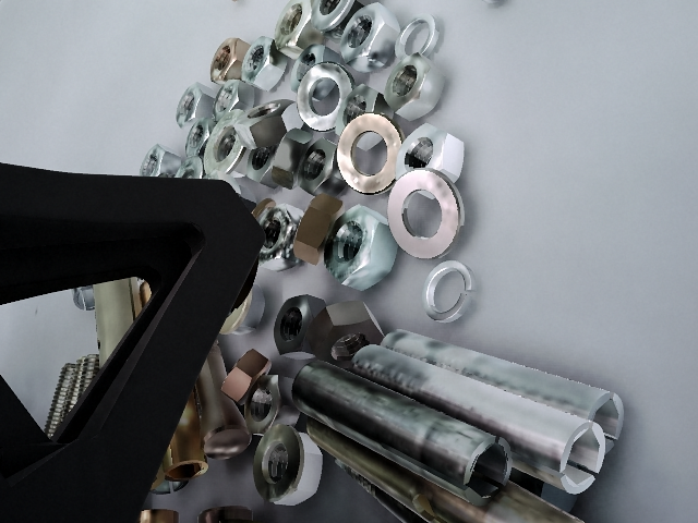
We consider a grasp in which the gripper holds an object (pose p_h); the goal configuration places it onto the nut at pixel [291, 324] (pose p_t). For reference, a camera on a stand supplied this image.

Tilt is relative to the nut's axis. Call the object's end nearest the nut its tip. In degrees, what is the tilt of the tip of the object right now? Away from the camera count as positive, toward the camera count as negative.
-6°
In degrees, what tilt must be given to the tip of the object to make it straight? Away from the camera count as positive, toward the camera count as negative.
+6°
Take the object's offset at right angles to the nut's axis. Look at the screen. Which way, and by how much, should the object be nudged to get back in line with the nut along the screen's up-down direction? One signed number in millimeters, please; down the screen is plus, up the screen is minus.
+7.6 mm
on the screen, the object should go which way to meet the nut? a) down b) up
a
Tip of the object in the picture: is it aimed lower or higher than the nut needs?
higher
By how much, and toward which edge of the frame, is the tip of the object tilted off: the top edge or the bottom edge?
4° toward the top edge
